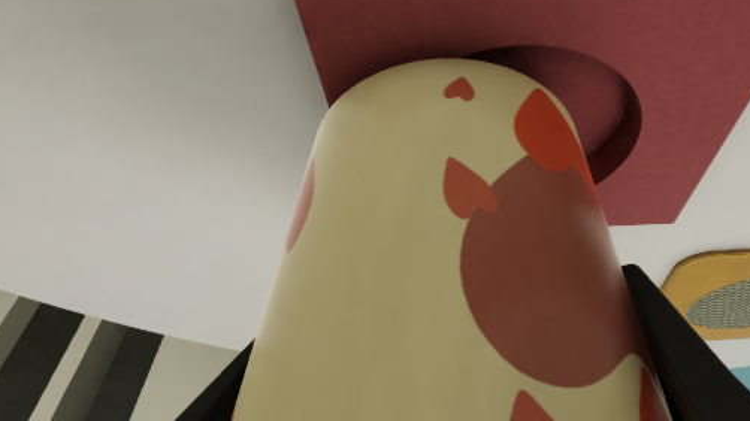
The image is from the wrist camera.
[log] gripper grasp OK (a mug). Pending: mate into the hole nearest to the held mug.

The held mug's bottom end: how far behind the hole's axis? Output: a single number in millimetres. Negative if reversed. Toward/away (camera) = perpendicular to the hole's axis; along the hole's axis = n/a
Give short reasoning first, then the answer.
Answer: Leading end at (448, 155), hole at (514, 144)
Gap along the axis ≈ 3.7 mm
Pushed straight in, it lands at (448, 146)
Its miss has a component of 3.1 px toward the viewer
Scale that way ≈ 1.96 px/mm
Offset = 3.1 / 1.96 = 1.6 mm
Answer: -1.6
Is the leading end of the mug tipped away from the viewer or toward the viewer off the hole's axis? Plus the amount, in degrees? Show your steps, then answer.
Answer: Leading end at (448, 155)
50 mm back along its center line: (451, 318)
If it were straight, that would be at (450, 322)
The difference has a component of 3.9 px toward the viewer
At about 1.56 px/mm, that's 3.9 / 1.56 = 2.5 mm
Its rear end leans asin(2.5 / 50) = 3° that way, so its leading end points away from the viewer
Answer: 3° away
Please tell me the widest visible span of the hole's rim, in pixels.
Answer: 255
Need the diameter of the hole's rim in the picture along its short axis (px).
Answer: 163
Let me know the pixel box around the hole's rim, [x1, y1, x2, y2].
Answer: [387, 44, 641, 210]
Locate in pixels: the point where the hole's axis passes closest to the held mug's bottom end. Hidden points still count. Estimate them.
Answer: (515, 153)
